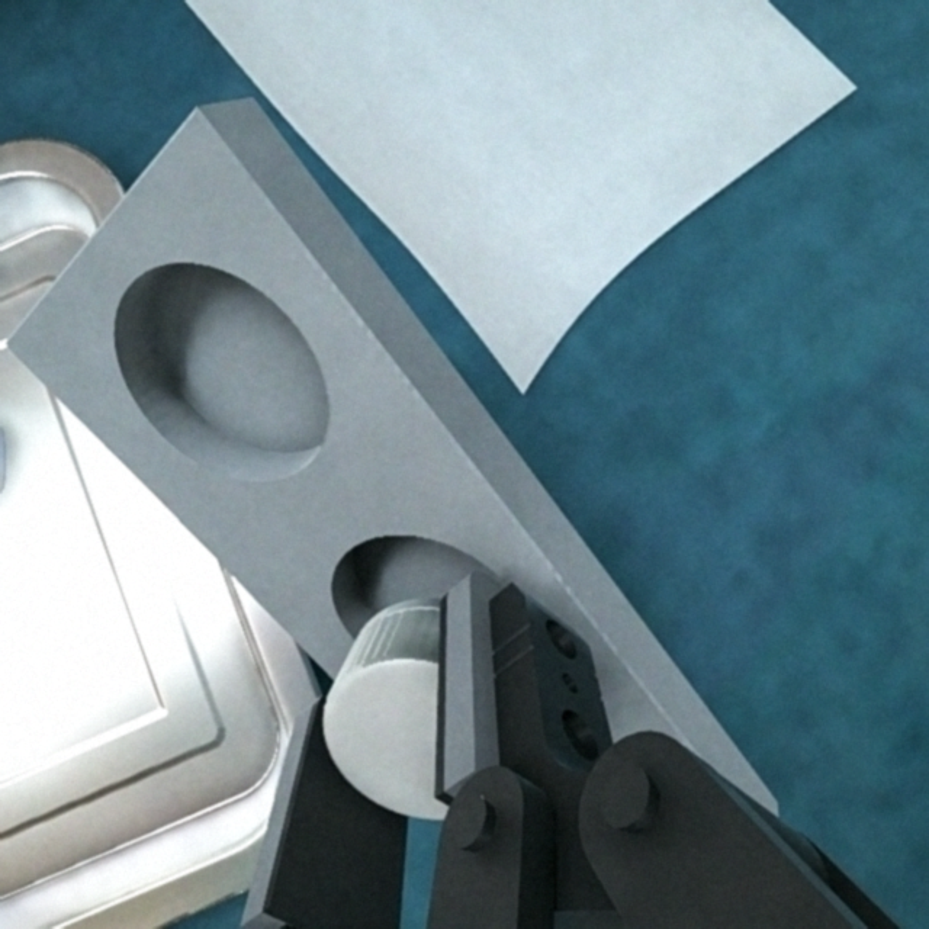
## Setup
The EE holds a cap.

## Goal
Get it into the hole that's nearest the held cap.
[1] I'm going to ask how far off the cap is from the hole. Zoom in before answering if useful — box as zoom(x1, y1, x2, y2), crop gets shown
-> zoom(150, 330, 640, 820)
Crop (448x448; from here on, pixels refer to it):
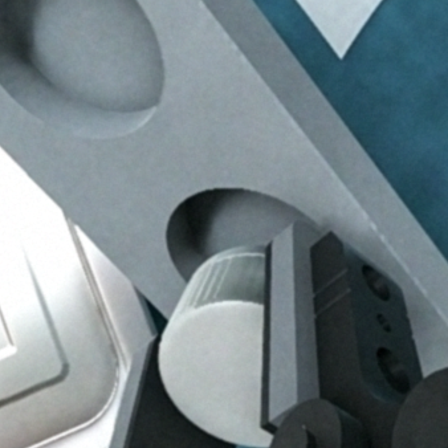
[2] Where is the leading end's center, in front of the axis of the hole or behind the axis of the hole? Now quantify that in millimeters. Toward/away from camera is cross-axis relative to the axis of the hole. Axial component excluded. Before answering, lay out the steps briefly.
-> Leading end at (265, 317), hole at (252, 262)
Gap along the axis ≈ 8.9 mm
Pushed straight in, it lands at (278, 283)
Its miss has a component of 8.7 px away from the viewer
Scale that way ≈ 3.2 px/mm
Offset = 8.7 / 3.2 = 2.7 mm
So: 2.7 mm behind
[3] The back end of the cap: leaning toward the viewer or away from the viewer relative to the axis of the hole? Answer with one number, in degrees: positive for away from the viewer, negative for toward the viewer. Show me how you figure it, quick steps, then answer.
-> Leading end at (265, 317)
10 mm back along its center line: (254, 353)
If it were straight, that would be at (248, 361)
The difference has a component of 8.0 px toward the viewer
At about 3.19 px/mm, that's 8.0 / 3.19 = 2.5 mm
Its back end leans asin(2.5 / 10) = 14° that way, so its leading end points away from the viewer
So: -14
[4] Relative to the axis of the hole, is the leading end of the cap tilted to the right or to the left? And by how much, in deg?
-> 2° left
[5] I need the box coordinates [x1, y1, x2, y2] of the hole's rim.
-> [166, 187, 345, 327]
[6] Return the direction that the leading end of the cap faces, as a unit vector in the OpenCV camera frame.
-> [0.17, -0.34, 0.93]
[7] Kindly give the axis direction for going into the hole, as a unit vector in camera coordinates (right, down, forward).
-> [0.28, -0.53, 0.80]
